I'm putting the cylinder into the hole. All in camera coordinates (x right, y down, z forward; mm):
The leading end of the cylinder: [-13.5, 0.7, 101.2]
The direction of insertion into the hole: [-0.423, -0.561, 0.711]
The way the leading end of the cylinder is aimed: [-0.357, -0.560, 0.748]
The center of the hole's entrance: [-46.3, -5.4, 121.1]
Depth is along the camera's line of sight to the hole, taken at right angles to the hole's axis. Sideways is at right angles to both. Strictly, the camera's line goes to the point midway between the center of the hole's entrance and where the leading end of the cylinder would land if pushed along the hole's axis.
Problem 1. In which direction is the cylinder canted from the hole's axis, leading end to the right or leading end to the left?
Right

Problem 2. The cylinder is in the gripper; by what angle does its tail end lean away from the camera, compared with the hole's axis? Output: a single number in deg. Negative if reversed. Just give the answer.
-2

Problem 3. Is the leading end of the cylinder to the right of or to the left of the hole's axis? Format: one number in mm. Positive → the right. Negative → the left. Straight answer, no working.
22.4

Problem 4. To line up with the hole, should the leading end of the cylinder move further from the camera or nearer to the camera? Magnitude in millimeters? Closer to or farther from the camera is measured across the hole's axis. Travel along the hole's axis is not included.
4.1 mm further
